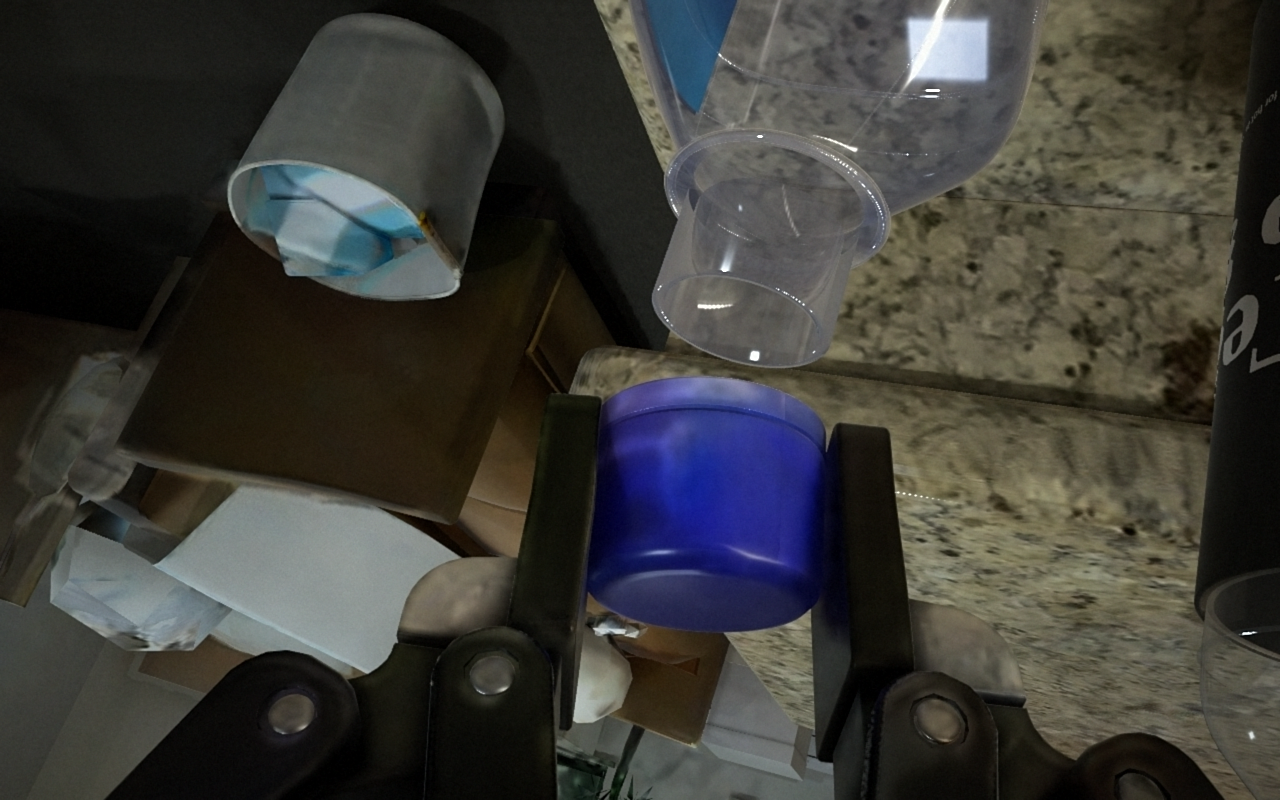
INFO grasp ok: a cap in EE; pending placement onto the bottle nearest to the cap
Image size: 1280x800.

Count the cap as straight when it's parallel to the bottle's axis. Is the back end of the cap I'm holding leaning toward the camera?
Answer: Yes.

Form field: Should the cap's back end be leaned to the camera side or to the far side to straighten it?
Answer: The back end should be leaned 5° to the far side.

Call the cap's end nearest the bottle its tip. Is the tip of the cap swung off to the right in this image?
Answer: No.

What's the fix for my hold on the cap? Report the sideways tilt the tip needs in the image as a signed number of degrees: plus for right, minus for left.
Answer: 12°

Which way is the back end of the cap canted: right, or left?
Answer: It's canted right.

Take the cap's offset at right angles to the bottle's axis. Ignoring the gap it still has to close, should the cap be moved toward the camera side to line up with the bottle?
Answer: Yes
